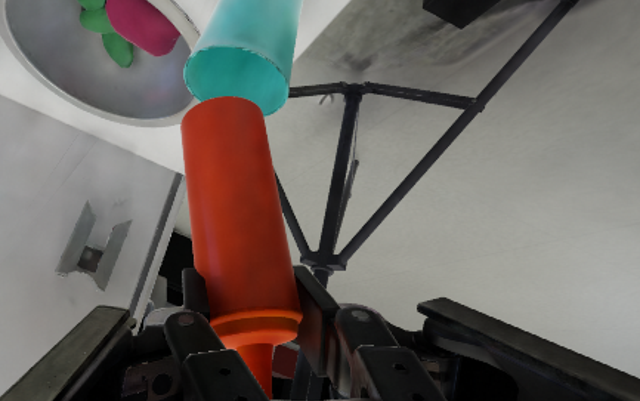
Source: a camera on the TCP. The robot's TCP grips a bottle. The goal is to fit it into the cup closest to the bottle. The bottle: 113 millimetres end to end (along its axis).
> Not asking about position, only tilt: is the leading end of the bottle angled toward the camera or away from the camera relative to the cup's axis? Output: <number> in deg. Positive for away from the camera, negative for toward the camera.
+7
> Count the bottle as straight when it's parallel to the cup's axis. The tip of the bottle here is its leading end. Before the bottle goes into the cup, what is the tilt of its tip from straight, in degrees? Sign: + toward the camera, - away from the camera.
-7°
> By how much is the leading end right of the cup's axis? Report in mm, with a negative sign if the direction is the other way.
0
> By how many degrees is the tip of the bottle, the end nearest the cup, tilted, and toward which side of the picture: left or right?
21° to the left
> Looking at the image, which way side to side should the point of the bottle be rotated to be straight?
Right
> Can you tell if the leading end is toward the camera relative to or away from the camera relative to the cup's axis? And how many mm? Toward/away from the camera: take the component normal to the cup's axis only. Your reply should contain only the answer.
toward, 1 mm
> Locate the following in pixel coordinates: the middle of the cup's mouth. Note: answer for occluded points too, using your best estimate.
[234, 85]
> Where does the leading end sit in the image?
[221, 122]
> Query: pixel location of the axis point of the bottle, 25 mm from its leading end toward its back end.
[228, 171]
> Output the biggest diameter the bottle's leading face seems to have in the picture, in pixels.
84 px
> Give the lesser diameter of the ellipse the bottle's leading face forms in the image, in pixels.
50 px
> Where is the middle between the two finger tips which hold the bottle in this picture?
[242, 290]
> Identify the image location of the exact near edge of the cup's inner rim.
[246, 50]
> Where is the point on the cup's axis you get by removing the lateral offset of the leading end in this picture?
[222, 123]
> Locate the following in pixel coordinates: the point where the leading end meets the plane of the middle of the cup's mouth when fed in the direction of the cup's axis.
[233, 84]
